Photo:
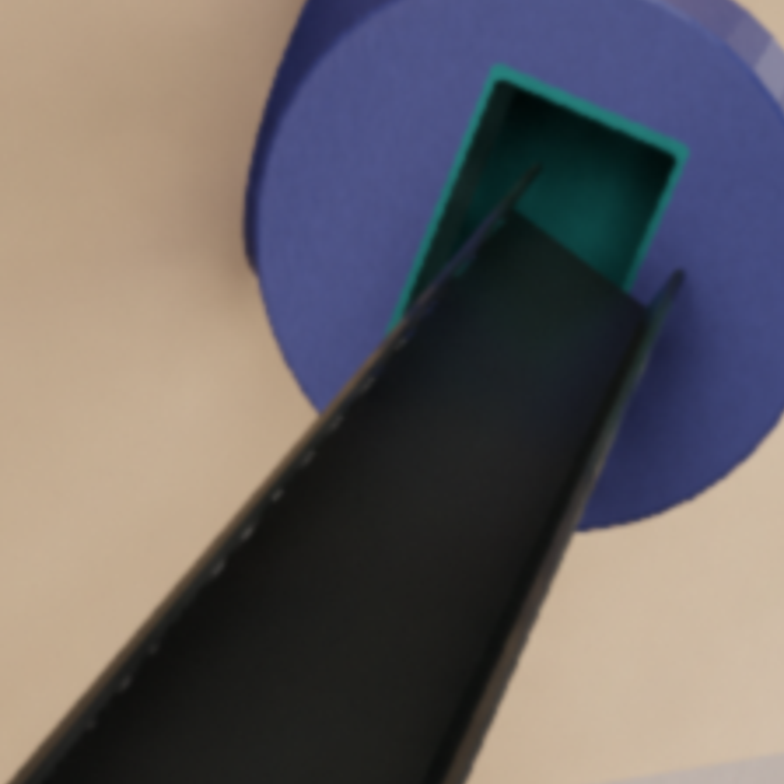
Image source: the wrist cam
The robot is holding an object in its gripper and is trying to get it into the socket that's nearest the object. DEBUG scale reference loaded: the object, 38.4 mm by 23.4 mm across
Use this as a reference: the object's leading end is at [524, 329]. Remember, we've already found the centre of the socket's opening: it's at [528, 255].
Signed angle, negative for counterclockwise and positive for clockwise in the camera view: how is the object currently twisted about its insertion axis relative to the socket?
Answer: 13.5°
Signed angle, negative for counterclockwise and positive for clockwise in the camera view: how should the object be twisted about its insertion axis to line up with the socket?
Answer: -13.5°
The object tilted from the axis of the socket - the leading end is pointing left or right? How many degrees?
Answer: Left, 0.9 degrees
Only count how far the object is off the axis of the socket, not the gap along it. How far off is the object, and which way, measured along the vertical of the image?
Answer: 9.7 mm toward the bottom
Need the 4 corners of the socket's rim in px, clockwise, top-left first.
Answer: [497, 76], [678, 156], [560, 431], [387, 349]
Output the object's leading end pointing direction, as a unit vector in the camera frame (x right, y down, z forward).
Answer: [0.28, -0.17, 0.95]
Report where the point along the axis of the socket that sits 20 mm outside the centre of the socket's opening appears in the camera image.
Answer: [495, 297]
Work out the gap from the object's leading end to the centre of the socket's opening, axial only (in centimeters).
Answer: 0.04 cm
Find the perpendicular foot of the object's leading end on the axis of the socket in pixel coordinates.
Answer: [528, 256]
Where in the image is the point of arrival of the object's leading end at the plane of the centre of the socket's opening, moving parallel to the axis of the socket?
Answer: [525, 329]
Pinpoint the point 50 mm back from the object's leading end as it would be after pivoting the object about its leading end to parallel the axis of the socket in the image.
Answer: [428, 462]
